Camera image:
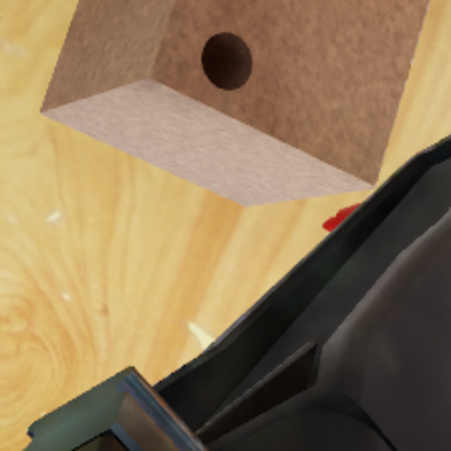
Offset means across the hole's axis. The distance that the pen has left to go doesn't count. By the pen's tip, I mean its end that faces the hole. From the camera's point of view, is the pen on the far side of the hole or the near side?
The far side
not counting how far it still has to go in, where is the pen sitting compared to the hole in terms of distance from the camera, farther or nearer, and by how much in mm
farther, 4.9 mm
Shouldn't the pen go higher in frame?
Yes
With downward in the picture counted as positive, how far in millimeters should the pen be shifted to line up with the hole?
-24.9 mm
